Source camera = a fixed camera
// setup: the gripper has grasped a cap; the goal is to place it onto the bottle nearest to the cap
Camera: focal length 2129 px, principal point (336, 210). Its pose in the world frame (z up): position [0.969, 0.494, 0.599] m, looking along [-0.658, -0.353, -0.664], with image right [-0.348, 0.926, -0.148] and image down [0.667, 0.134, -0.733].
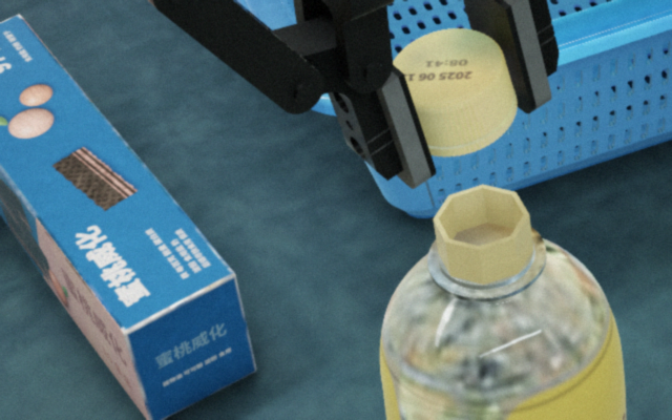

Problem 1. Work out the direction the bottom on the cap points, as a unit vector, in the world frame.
[-0.09, 0.07, -0.99]

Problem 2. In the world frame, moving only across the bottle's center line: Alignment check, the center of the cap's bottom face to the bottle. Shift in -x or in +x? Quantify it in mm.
+x, 1.0 mm

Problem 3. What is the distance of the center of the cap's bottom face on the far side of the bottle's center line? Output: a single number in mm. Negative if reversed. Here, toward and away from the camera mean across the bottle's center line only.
2.0

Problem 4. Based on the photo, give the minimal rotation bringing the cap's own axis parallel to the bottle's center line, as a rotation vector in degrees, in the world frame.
[-4, -5, 0]

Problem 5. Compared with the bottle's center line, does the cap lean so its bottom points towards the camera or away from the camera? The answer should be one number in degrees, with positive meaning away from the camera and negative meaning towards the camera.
3

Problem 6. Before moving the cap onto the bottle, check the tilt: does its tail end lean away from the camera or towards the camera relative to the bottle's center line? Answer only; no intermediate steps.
Towards

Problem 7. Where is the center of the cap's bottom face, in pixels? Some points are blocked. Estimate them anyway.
(458, 113)

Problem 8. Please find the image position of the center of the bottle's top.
(481, 216)

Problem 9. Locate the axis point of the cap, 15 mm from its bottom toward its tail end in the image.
(445, 71)

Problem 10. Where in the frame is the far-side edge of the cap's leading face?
(452, 74)

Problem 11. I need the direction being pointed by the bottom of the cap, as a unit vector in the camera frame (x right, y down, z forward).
[0.25, 0.67, 0.70]

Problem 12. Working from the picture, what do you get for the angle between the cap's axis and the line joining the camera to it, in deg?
47 degrees

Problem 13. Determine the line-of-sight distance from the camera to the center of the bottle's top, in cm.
56.5 cm

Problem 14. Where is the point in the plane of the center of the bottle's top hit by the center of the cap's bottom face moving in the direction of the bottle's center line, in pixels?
(472, 212)
